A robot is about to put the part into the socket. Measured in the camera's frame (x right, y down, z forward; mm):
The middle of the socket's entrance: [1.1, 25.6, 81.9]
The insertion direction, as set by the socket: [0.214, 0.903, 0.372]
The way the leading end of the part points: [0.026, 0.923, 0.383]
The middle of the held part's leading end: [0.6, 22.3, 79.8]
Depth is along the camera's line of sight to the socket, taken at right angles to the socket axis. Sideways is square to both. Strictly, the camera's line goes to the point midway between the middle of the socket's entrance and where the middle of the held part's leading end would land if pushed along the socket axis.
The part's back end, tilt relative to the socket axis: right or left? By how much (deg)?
Right, 11 degrees
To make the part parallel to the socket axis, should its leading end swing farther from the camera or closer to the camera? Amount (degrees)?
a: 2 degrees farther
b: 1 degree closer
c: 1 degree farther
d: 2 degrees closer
d
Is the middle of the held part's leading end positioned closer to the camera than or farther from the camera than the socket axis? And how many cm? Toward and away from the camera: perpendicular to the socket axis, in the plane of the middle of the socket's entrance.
Closer, 0.08 cm
